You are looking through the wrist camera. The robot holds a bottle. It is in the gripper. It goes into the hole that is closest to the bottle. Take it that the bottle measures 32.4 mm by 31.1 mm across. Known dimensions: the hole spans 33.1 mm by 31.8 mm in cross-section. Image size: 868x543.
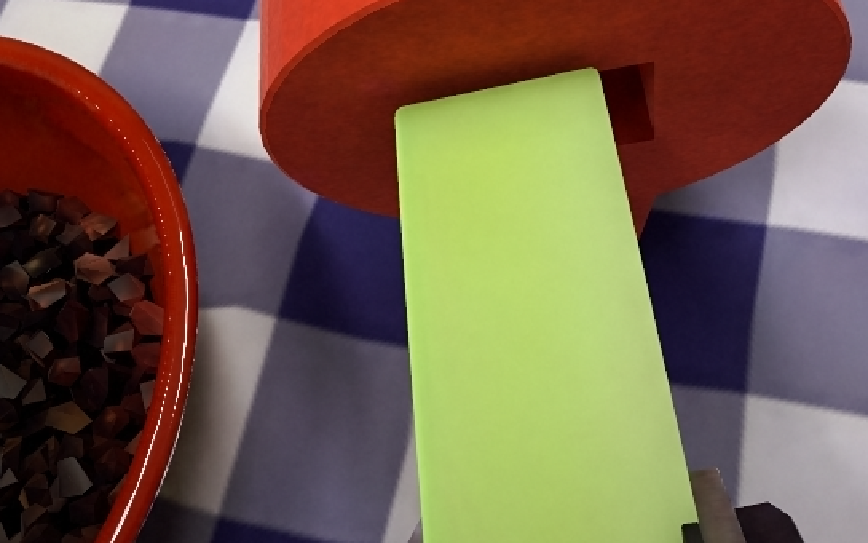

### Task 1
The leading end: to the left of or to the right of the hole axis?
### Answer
Left
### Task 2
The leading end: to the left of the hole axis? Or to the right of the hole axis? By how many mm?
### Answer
9.0 mm left
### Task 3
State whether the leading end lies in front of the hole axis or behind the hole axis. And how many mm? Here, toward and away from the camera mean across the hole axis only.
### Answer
6.9 mm in front
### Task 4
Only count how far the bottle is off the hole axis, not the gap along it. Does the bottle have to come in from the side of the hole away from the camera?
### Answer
No
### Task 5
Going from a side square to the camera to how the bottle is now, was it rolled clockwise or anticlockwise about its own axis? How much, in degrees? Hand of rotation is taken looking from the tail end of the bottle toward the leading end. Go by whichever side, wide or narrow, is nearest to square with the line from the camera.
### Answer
4.9° anticlockwise
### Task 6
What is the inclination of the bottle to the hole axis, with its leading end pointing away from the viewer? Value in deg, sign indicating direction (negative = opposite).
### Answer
5.4
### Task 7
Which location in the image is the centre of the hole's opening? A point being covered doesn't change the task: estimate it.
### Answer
(562, 120)
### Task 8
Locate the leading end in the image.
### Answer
(511, 127)
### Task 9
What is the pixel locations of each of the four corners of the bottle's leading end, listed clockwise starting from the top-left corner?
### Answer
(397, 100), (593, 60), (607, 150), (440, 184)
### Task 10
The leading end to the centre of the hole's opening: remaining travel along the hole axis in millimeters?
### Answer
3.1 mm
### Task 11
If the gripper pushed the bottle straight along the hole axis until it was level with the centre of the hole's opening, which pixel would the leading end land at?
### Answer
(508, 111)
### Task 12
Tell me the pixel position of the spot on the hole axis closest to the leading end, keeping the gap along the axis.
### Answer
(565, 135)
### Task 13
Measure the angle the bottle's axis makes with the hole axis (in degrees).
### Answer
5.4
